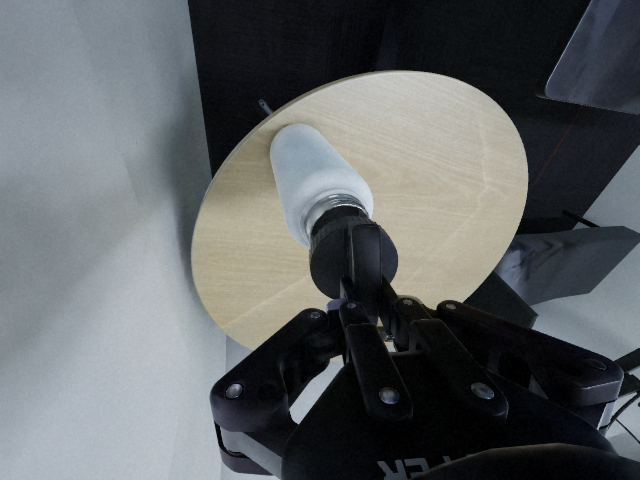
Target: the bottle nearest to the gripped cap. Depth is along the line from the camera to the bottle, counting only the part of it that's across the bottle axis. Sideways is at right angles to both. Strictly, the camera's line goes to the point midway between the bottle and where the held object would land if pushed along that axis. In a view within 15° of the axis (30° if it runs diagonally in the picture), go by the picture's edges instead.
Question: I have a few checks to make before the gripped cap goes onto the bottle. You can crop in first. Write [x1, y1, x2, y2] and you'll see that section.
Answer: [230, 160, 440, 370]
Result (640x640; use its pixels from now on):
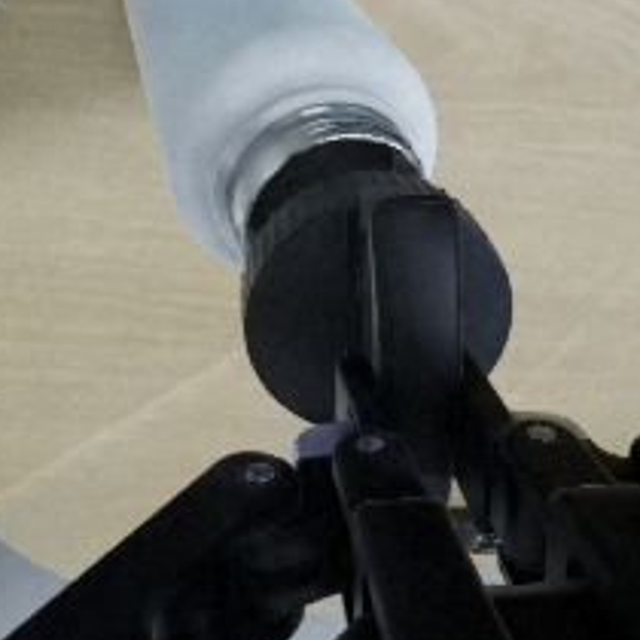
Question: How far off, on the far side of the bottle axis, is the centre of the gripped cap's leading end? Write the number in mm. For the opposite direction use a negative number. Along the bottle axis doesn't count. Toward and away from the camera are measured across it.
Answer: +8.4
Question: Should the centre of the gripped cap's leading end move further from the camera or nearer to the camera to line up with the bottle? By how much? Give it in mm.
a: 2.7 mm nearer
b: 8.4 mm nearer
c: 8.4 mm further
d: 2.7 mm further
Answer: b
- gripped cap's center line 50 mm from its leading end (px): (403, 394)
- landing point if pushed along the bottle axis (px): (343, 245)
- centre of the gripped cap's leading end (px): (365, 287)
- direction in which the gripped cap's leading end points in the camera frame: [-0.06, -0.41, 0.91]
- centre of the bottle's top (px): (337, 223)
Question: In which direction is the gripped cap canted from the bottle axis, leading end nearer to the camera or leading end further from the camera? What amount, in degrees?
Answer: further, 15 degrees
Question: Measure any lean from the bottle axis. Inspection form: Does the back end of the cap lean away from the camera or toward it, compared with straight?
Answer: The back end leans 15° toward the camera.
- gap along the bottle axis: 20.4 mm
